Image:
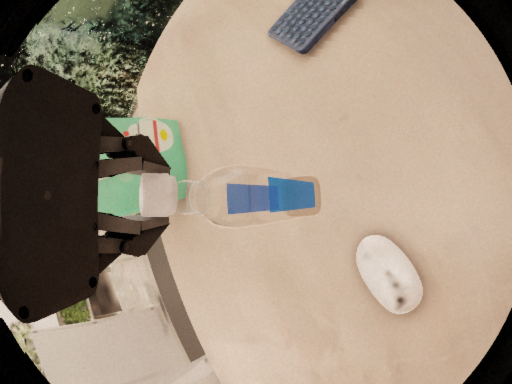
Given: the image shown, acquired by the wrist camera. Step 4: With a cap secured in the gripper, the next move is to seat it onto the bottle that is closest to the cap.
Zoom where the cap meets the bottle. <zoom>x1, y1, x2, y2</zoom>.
<zoom>120, 140, 220, 240</zoom>
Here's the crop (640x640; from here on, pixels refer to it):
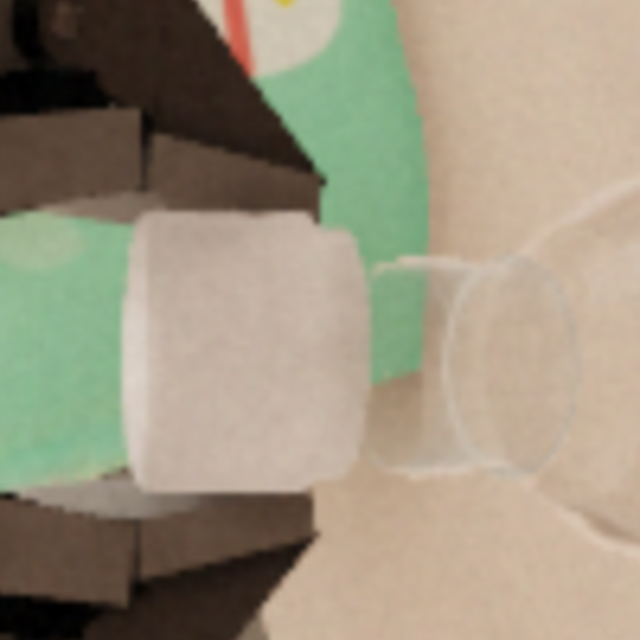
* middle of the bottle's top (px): (400, 366)
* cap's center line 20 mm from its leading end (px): (172, 350)
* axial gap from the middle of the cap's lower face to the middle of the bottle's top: 9 mm
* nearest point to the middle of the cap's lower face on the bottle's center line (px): (337, 366)
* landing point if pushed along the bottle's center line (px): (401, 353)
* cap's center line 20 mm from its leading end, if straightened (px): (183, 352)
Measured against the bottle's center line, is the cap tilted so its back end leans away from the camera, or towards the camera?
away
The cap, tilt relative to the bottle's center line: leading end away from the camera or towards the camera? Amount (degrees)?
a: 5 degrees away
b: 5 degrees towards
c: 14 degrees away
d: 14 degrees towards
d
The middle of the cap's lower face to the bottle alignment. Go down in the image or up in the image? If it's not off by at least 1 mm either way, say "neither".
down
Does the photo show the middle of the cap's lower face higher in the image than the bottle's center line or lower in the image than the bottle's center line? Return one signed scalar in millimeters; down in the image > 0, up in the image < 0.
-2
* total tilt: 14 degrees
